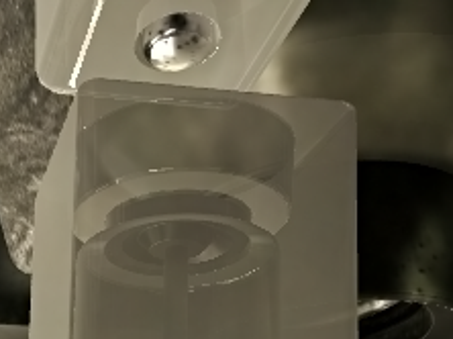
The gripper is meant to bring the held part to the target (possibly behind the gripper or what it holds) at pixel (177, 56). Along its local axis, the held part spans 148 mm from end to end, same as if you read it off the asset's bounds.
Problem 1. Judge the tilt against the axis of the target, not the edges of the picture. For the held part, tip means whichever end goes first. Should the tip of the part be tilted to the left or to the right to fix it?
The tip should be tilted to the left.
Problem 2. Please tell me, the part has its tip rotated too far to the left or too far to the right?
Too far to the right.
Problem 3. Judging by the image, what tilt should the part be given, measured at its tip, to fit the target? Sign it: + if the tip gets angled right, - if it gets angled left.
-3.0°
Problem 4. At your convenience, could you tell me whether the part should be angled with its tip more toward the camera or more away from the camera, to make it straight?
Away
